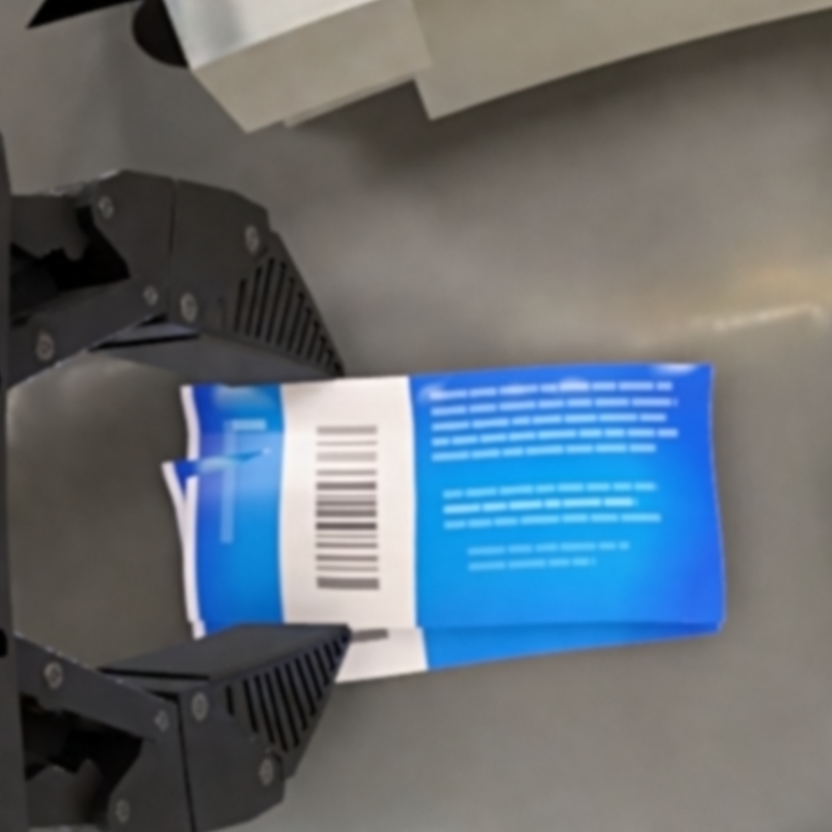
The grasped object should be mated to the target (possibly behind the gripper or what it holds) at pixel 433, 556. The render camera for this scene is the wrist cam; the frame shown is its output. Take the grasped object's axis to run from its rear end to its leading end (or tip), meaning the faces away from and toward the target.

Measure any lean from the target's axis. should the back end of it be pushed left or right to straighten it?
right
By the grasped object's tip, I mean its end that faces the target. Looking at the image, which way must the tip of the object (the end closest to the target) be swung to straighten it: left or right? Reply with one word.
left
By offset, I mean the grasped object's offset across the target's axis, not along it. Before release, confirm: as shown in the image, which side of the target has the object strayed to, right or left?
Right
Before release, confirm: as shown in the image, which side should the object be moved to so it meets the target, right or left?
Left
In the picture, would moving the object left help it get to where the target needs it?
Yes
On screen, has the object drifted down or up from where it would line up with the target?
Up
